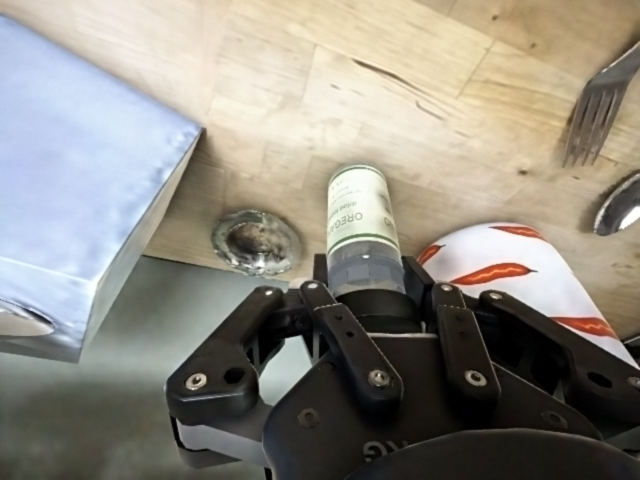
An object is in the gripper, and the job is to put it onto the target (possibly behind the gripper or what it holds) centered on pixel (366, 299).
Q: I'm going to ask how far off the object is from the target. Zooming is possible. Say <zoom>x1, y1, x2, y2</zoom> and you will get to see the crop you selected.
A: <zoom>280, 250, 420, 390</zoom>
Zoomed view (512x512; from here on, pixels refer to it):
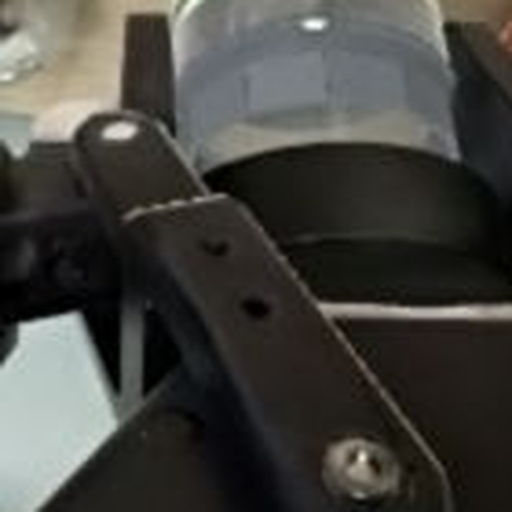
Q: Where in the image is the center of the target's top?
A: (317, 179)
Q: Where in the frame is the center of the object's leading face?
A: (325, 231)
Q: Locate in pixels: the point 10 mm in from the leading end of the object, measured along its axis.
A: (333, 297)
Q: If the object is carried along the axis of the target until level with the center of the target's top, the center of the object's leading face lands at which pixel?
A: (318, 168)
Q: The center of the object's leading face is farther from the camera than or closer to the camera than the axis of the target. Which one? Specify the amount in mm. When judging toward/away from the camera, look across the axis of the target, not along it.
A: closer, 3.5 mm
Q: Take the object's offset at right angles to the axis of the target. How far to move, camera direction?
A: 3.5 mm away from the camera.
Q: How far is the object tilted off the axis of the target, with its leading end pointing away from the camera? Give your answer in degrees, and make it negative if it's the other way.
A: -1
